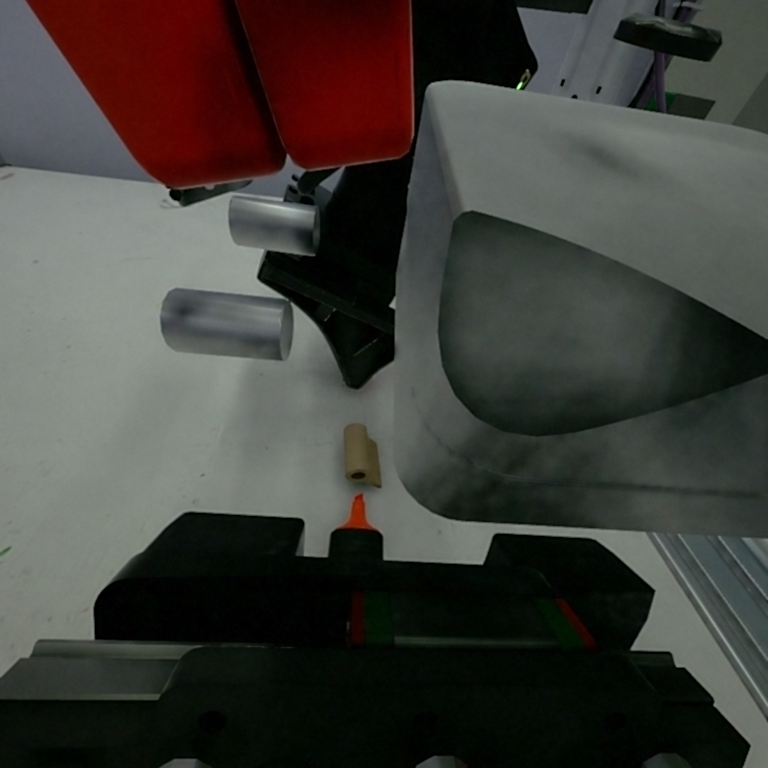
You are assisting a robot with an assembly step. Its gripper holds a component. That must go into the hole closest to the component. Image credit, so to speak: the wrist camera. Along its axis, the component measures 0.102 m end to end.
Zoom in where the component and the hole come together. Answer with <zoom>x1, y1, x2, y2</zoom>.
<zoom>310, 450, 430, 570</zoom>
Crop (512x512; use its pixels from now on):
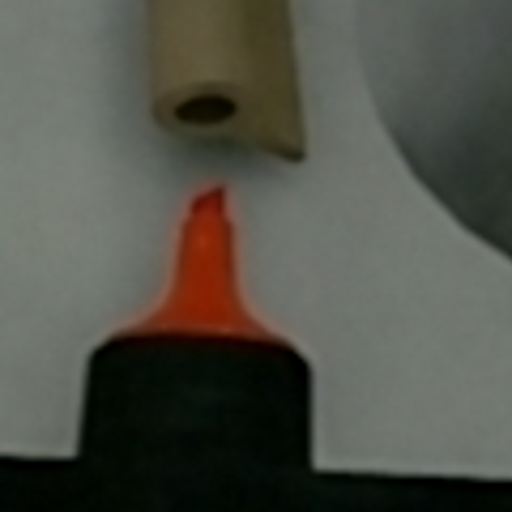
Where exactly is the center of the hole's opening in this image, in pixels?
(206, 110)
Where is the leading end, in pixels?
(210, 188)
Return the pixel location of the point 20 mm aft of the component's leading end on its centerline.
(204, 317)
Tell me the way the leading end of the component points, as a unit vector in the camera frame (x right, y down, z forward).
[-0.02, -0.53, 0.85]
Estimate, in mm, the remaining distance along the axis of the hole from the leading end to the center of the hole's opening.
12.8 mm
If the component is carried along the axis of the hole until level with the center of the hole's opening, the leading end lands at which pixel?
(205, 104)
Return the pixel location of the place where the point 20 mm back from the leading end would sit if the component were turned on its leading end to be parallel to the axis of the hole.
(220, 335)
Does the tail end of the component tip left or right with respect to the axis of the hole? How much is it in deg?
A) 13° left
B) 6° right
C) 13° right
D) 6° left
D
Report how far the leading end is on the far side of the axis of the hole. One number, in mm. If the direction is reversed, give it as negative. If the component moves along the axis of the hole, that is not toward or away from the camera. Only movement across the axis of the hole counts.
-1.7
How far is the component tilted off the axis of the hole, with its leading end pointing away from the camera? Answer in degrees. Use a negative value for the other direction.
14
